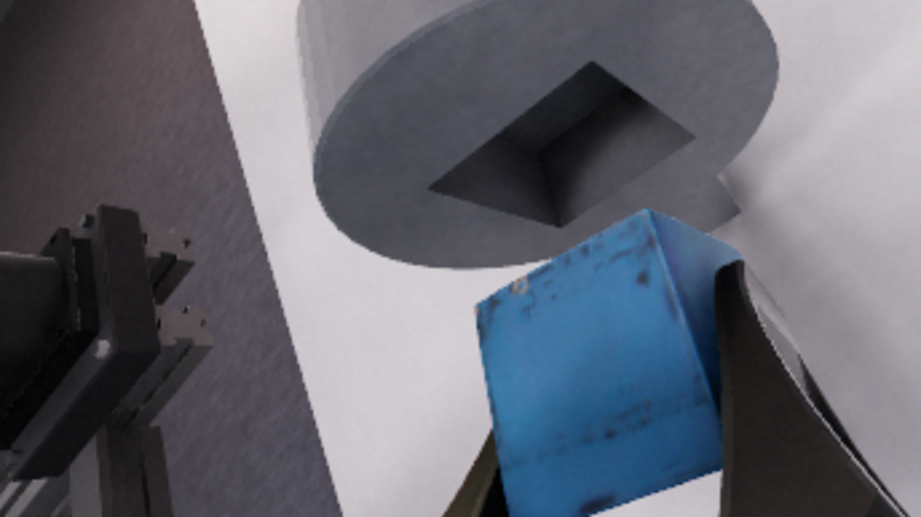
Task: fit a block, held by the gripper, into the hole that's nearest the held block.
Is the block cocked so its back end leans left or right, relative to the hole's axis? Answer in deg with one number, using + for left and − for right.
4

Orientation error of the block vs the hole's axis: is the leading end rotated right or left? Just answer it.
Right

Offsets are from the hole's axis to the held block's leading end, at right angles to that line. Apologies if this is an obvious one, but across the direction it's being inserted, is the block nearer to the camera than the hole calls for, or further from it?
further

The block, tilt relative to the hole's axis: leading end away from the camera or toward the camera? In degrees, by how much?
0 degrees

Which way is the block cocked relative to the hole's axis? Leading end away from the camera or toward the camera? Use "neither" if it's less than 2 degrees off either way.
neither

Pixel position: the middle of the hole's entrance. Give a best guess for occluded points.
[573, 161]

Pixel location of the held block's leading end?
[616, 273]

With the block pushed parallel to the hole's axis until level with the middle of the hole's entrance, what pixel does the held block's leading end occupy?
[579, 175]

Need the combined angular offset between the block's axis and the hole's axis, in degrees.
4 degrees
